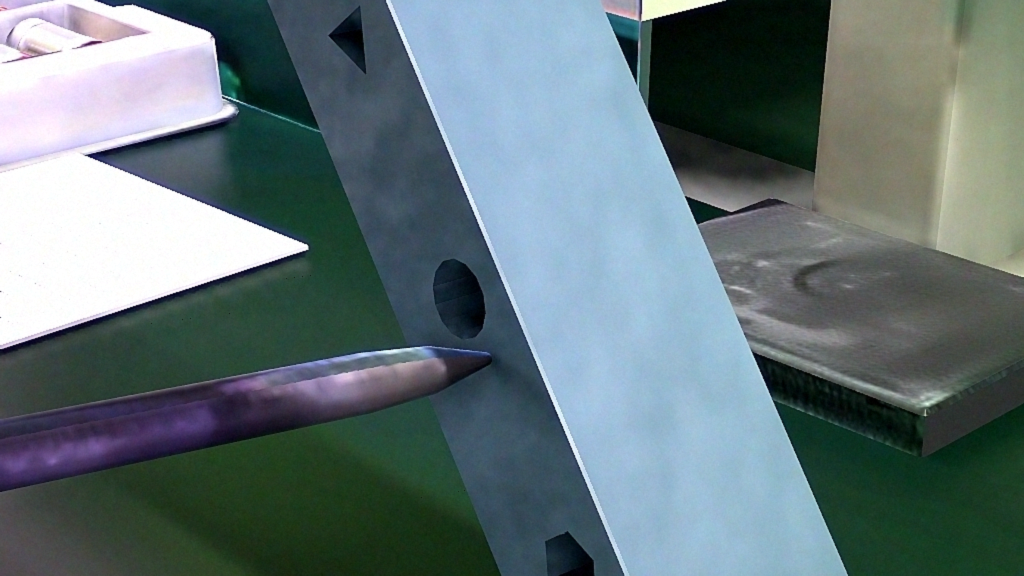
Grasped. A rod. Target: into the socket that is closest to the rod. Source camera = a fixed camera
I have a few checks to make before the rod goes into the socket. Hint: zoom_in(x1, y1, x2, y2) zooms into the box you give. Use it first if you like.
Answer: zoom_in(340, 210, 630, 500)
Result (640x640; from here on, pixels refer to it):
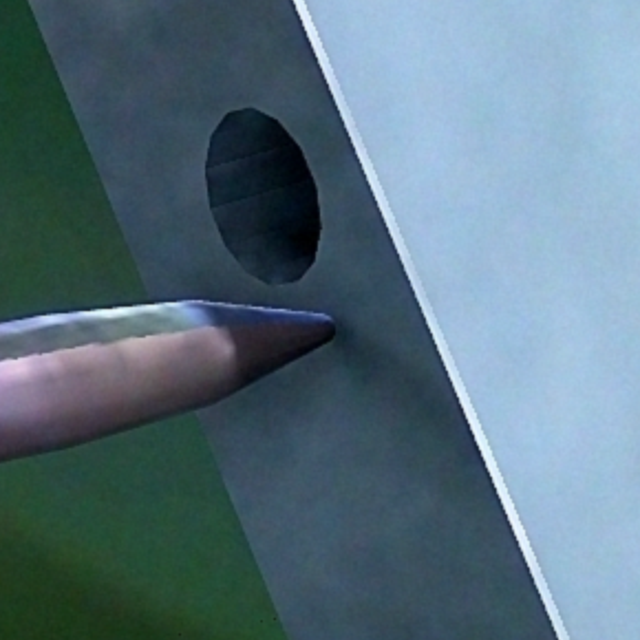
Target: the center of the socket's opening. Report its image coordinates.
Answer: (262, 197)
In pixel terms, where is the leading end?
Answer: (325, 328)
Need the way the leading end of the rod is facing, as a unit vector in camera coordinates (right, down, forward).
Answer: [0.69, -0.12, 0.71]
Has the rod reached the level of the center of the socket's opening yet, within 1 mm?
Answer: yes
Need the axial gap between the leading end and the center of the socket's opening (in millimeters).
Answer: 0.5 mm
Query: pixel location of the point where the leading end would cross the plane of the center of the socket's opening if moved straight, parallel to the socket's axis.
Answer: (330, 326)
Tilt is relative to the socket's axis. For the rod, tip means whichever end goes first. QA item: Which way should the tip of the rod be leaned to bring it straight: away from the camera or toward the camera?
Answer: The tip should be leaned 9° toward the camera.
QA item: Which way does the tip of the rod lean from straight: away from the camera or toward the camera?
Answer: The tip leans 9° away from the camera.
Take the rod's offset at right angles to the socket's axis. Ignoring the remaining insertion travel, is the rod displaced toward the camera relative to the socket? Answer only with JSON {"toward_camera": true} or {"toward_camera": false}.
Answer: {"toward_camera": true}
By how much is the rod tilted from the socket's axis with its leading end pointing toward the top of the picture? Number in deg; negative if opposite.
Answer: -5
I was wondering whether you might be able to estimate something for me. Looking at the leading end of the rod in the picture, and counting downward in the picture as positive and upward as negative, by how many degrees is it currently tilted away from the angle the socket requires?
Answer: +5°
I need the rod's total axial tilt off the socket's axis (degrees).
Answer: 10 degrees
